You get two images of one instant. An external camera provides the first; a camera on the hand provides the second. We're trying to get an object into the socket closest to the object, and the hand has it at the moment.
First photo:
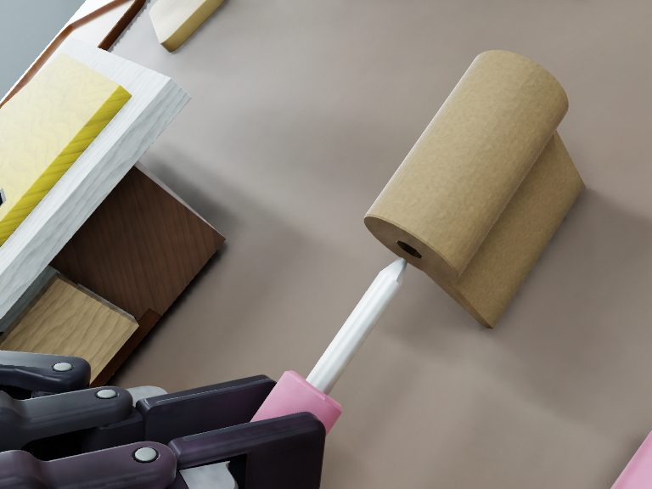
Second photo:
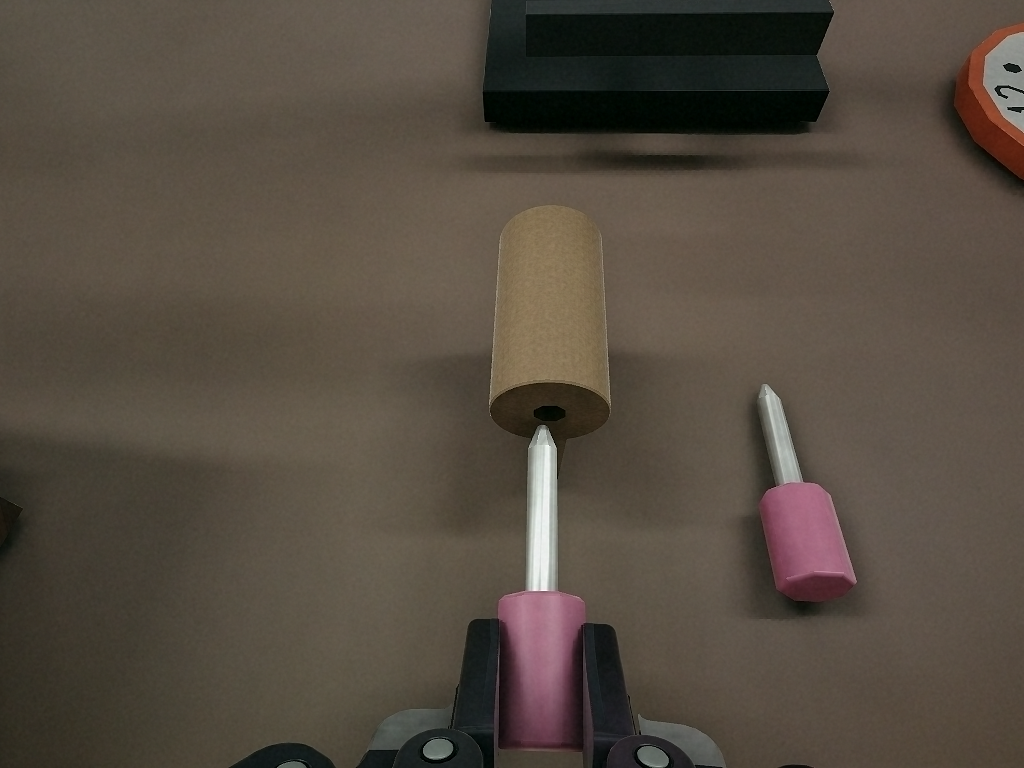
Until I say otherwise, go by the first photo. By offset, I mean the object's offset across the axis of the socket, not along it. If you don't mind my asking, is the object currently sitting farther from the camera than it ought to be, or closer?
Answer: farther
